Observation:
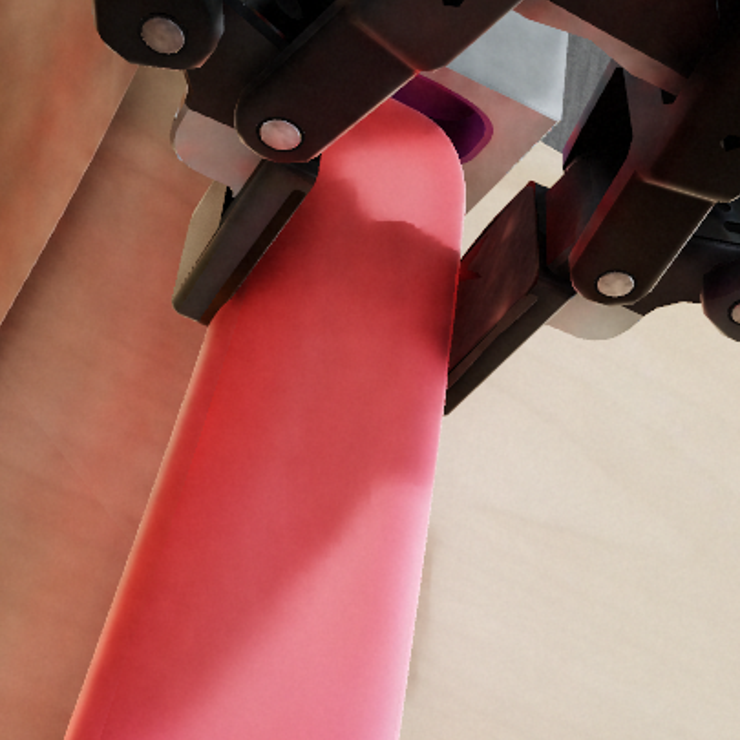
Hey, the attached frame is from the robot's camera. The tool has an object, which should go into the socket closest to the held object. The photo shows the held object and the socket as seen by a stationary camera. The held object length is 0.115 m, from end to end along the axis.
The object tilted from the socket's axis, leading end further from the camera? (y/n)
no
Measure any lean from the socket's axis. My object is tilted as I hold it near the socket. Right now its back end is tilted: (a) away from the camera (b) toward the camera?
a
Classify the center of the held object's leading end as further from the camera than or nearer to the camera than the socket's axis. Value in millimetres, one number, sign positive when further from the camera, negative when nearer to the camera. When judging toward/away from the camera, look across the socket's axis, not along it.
-0.7
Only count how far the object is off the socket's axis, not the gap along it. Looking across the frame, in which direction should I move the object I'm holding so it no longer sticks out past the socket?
To the right.
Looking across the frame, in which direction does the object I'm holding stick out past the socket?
To the left.
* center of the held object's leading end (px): x=379, y=111
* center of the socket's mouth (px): x=390, y=106
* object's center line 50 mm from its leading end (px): x=321, y=357
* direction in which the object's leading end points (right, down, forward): [0.18, -0.81, 0.56]
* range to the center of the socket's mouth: 18.7 cm
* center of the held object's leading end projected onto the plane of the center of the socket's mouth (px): x=381, y=101
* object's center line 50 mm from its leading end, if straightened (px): x=323, y=345
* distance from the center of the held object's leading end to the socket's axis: 2.0 mm
